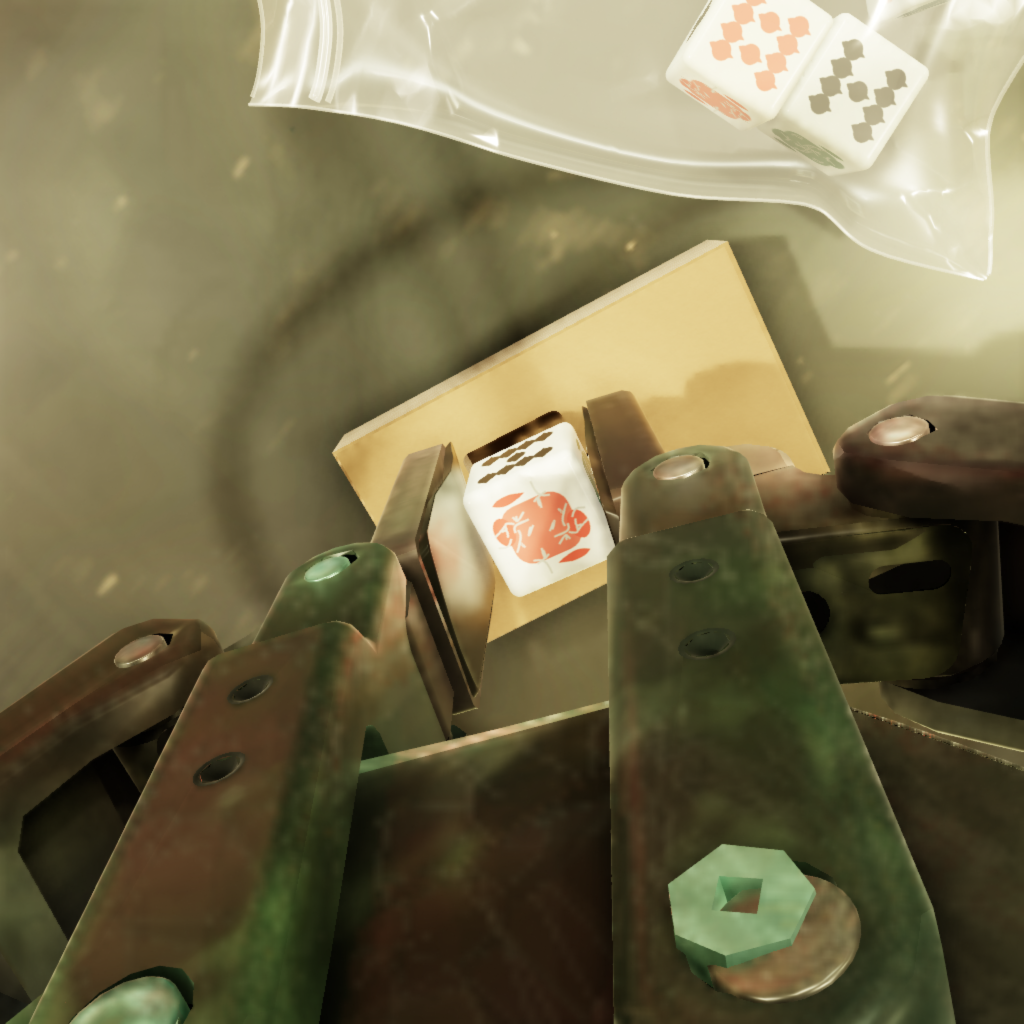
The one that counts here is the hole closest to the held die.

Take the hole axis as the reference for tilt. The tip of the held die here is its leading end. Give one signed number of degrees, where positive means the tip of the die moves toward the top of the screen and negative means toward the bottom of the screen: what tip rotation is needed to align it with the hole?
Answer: -4

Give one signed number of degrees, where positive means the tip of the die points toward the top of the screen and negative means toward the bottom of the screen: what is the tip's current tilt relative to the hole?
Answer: 4

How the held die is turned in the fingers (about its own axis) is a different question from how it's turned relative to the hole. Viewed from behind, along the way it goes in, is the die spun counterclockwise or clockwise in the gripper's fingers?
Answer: counterclockwise

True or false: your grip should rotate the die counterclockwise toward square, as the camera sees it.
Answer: False

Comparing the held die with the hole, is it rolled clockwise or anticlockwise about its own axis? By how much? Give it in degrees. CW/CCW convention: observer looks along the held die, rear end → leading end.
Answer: 1 deg clockwise

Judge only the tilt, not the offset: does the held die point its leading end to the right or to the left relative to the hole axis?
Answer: right

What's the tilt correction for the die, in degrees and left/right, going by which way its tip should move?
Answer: 3° left

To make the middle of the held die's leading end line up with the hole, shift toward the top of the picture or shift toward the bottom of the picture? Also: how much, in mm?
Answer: 2.5 mm down

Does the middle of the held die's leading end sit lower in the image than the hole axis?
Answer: no

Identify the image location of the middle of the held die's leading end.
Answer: [542, 488]

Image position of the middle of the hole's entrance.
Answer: [534, 479]

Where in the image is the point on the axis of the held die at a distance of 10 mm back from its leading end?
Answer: [543, 512]

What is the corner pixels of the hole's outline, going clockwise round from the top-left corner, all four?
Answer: [460, 457], [557, 406], [606, 501], [511, 549]

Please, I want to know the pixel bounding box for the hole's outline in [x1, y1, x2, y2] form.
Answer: [460, 406, 606, 549]

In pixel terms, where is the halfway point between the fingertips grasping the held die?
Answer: [539, 488]

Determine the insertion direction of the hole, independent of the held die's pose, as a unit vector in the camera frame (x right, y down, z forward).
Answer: [-0.03, -0.28, 0.96]

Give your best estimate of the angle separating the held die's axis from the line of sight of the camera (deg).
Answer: 19

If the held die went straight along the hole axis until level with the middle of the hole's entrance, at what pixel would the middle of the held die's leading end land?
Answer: [537, 464]

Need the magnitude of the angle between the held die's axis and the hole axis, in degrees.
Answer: 5
